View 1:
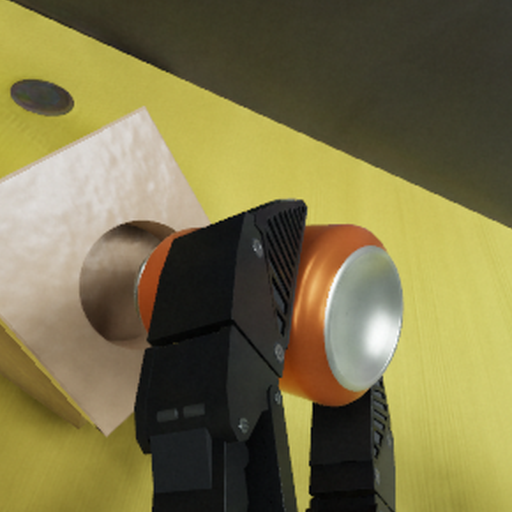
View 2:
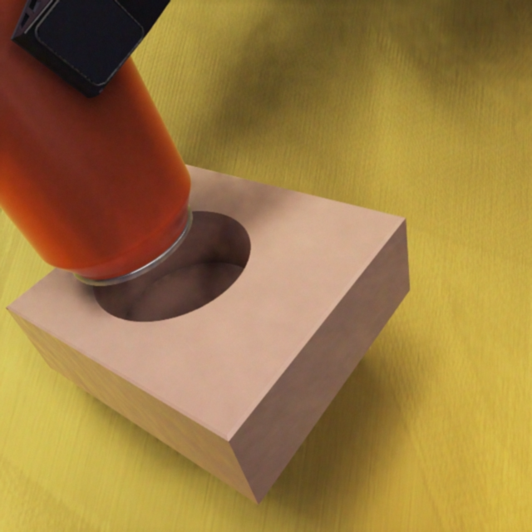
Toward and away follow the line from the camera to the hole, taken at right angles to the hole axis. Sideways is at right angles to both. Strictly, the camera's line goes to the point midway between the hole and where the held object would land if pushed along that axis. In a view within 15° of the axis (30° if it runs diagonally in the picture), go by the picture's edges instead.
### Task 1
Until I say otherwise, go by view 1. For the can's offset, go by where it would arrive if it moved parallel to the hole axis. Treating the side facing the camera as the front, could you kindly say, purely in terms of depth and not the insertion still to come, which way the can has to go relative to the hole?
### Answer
Toward the front
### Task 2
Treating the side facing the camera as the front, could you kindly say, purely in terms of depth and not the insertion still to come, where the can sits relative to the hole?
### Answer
Behind it
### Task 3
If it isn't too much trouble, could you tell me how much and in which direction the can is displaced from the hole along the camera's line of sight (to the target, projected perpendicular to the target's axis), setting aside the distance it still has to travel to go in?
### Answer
11.5 mm away from the camera
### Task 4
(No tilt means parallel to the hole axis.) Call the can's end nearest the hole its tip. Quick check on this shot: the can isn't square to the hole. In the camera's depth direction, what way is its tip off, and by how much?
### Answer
Toward the camera, 7°
